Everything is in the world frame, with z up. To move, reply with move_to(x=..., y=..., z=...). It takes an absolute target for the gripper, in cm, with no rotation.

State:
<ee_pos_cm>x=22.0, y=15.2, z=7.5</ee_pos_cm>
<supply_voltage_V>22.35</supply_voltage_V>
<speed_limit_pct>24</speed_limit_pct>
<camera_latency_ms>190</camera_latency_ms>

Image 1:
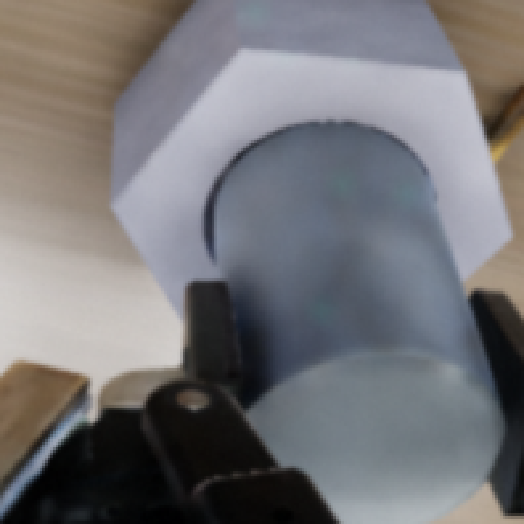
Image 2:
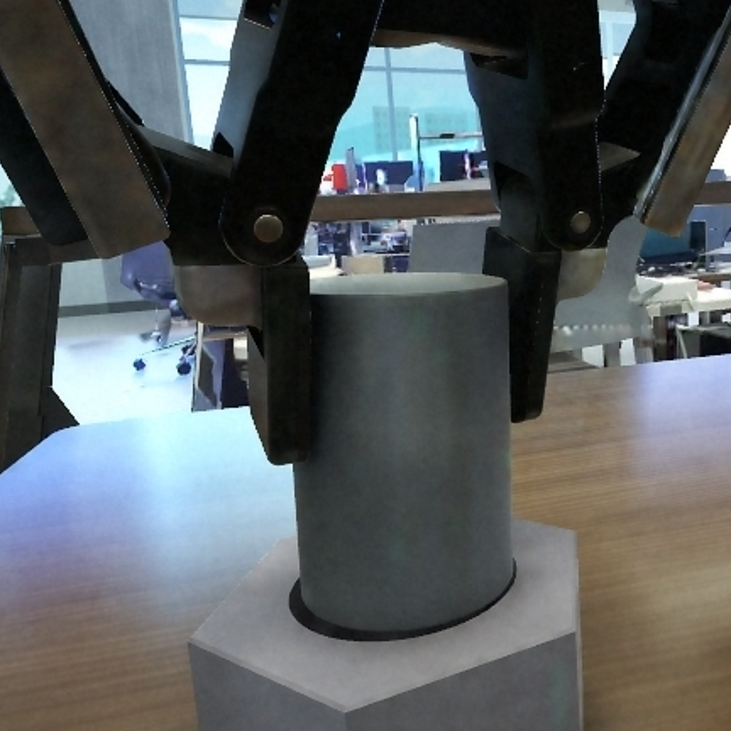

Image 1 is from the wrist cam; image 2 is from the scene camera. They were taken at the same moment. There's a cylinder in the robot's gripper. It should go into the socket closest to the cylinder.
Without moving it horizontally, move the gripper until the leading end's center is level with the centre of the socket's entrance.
move_to(x=22.0, y=15.2, z=7.3)
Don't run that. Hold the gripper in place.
move_to(x=22.0, y=15.2, z=7.5)
